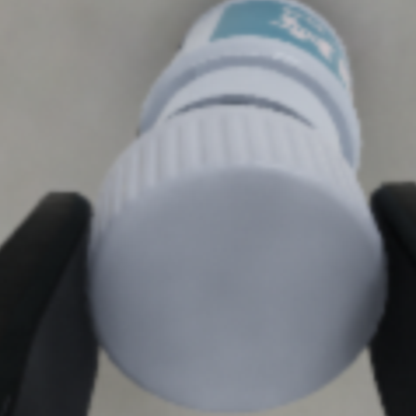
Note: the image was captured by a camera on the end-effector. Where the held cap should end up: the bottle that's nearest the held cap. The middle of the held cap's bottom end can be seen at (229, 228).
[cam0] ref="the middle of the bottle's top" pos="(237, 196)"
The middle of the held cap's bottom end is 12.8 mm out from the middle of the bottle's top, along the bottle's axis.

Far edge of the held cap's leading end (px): (203, 338)
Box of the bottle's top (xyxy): [132, 94, 343, 289]
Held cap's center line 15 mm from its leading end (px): (236, 287)
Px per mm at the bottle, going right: 6.9
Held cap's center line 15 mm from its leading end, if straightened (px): (218, 278)
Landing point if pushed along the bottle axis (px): (236, 193)
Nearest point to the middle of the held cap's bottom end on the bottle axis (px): (229, 231)
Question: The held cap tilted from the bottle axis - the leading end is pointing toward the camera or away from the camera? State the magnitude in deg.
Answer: Toward, 3°
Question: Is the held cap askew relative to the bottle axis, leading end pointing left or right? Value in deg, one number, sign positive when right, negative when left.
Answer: -9
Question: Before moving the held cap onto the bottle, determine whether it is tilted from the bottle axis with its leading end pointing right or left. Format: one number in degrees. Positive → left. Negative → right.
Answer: 9
